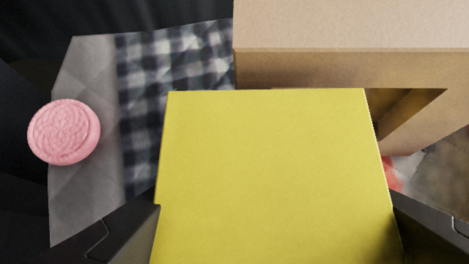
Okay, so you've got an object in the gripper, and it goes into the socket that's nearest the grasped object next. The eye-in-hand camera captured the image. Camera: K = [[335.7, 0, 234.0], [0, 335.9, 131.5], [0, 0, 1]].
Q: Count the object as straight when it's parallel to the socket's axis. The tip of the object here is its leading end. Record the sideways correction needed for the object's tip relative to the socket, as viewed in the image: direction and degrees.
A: Right, 4°
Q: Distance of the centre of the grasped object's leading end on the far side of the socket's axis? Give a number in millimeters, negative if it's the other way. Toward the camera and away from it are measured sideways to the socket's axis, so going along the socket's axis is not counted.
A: -20.2
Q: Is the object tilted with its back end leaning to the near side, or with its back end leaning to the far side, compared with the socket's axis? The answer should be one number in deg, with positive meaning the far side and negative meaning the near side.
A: -12
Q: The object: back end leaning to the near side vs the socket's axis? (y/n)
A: yes
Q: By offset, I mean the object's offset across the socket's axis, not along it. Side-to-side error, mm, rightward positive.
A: -29.6 mm
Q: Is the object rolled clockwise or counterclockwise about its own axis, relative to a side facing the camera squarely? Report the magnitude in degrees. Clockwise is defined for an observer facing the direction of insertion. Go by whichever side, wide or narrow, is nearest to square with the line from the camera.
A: 4° clockwise
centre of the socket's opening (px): (336, 119)
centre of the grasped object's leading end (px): (260, 138)
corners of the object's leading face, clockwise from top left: (166, 90), (364, 86), (323, 169), (193, 171)
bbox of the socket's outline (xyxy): [262, 87, 448, 141]
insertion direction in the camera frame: [0.02, -0.95, 0.32]
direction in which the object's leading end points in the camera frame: [0.00, -0.86, 0.51]
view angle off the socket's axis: 70°
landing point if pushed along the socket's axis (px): (260, 105)
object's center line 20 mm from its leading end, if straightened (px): (261, 191)
